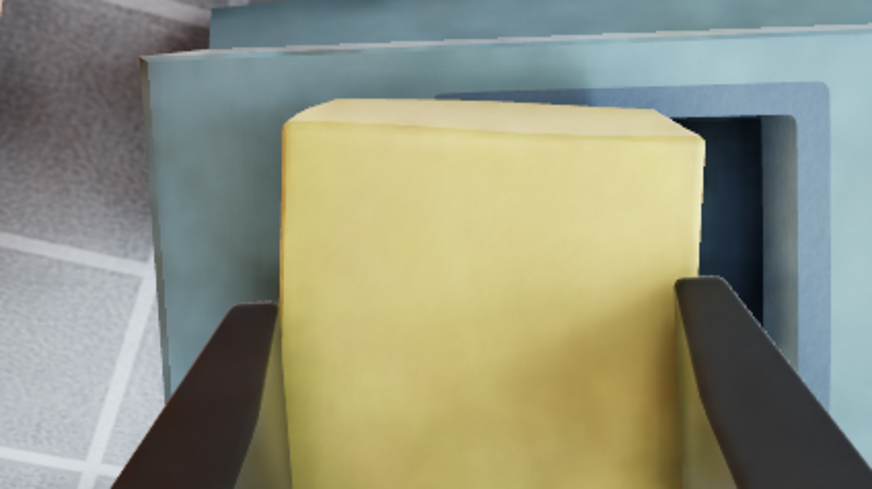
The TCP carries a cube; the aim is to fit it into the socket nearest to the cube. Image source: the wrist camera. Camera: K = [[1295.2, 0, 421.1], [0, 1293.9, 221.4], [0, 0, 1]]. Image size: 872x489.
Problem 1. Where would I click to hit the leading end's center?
(488, 258)

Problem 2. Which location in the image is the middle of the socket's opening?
(632, 279)

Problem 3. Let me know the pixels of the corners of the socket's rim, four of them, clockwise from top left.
(465, 124), (799, 112), (797, 431), (476, 436)

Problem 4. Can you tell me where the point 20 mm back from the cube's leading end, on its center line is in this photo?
(486, 300)

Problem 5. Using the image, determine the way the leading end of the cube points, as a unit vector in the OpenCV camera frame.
[0.06, -0.17, 0.98]

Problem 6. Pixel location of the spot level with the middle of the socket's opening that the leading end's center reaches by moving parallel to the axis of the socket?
(489, 251)

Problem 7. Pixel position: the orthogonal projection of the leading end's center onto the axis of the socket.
(636, 286)

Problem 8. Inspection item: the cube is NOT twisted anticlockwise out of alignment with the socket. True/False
True

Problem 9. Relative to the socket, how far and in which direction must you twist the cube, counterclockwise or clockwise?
Twist it 4° counterclockwise.

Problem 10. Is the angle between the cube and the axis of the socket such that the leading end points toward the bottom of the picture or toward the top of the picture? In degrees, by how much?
1° up

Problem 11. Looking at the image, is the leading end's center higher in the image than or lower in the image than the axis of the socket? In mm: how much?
2.9 mm higher

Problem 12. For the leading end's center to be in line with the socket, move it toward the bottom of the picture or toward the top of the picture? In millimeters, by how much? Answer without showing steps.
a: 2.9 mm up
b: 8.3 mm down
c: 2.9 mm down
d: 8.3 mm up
c

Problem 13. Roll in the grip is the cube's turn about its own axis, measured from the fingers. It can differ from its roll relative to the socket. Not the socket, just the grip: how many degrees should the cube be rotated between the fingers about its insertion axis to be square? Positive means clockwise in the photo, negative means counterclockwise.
-6°

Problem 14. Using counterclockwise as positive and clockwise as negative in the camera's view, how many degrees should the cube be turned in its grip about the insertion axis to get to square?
+6°
